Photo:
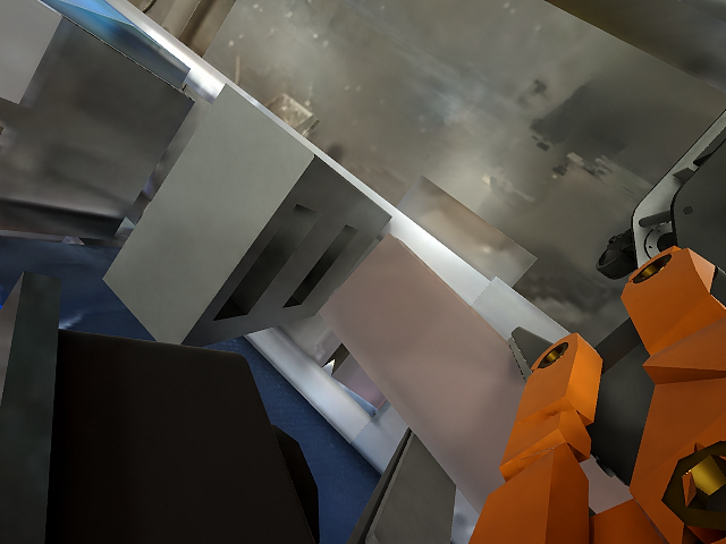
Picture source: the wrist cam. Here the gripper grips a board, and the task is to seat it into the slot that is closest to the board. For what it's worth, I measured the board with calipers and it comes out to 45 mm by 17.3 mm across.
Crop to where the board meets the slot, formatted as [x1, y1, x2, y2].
[260, 90, 690, 520]
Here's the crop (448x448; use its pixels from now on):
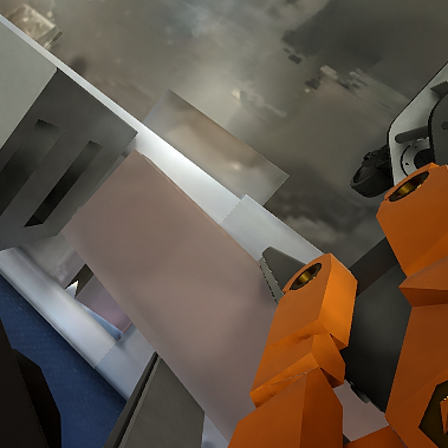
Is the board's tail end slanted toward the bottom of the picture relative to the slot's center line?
yes
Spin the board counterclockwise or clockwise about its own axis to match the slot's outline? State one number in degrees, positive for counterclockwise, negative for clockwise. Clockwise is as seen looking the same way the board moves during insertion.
-1
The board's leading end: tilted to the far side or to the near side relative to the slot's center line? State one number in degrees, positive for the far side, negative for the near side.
10
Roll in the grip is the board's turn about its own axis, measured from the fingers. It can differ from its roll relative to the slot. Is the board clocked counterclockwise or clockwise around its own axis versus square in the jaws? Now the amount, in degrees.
0°
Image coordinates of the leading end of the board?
x=105, y=194
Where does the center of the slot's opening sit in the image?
x=64, y=185
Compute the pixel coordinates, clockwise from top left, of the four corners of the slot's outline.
x=89, y=140, x=103, y=146, x=42, y=223, x=22, y=227
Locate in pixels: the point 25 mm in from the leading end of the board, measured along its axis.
x=145, y=237
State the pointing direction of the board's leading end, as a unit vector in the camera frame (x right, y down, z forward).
[-0.62, -0.67, 0.40]
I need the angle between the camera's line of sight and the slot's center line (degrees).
72
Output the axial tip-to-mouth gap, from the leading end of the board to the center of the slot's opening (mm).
16.4
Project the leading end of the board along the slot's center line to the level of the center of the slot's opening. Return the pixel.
x=77, y=169
